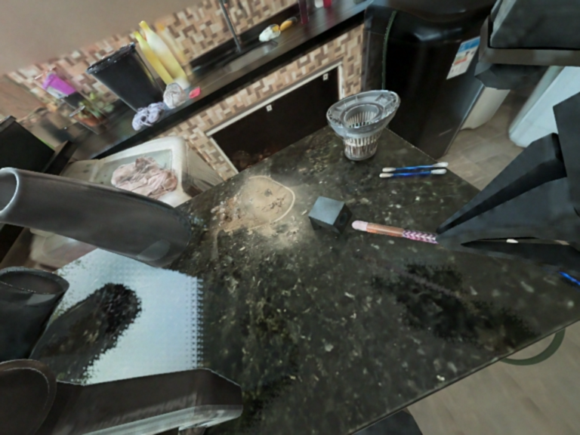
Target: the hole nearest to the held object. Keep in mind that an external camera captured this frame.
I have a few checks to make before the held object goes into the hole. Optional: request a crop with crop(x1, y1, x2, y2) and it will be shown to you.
crop(320, 160, 420, 260)
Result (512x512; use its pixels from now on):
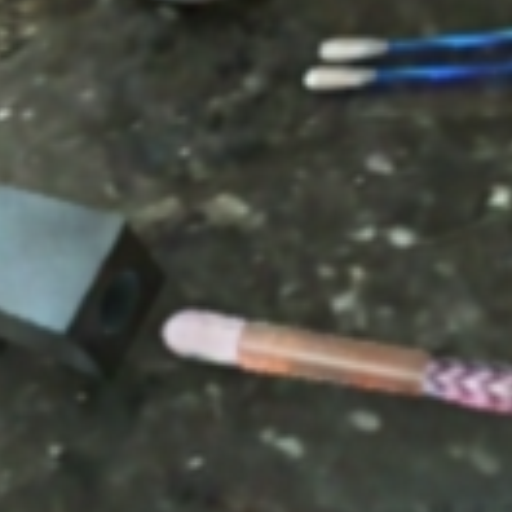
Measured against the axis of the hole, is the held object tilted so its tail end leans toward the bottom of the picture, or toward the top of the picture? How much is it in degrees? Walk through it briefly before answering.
Leading end at x=166, y=330
50 mm back along its center line: x=450, y=377
If it were straight, that would be at x=430, y=421
The difference has a component of 47.9 px toward the top of the picture
At about 5.86 px/mm, that's 47.9 / 5.86 = 8.2 mm
Its tail end leans asin(8.2 / 50) = 9° that way, so its leading end points toward the bottom of the picture
Answer: 9° up
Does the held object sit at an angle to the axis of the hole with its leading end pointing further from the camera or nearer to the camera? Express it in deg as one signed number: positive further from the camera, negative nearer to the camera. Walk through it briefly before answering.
If it were straight, the held object would be seen about 64° from end-on
It's seen about 71° from end-on
Its tail end leans 71 - 64 = 7° further from the camera, so its leading end points nearer to the camera
Answer: -7
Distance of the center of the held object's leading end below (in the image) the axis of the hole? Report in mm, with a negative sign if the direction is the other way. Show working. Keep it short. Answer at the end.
Leading end at x=166, y=330, hole at x=119, y=302
Gap along the axis ≈ 13.0 mm
Pushed straight in, it lands at x=112, y=311
Its miss has a component of 11.2 px toward the bottom of the picture
Scale that way ≈ 4.59 px/mm
Offset = 11.2 / 4.59 = 2.4 mm
Answer: +2.4
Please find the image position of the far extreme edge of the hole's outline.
x=135, y=307
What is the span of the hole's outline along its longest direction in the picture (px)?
68
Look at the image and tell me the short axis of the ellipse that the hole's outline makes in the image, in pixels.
34
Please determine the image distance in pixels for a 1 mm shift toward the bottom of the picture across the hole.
4.6
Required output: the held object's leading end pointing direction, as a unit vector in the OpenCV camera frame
[-0.77, -0.14, 0.62]
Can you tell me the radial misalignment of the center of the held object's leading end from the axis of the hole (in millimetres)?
2.8
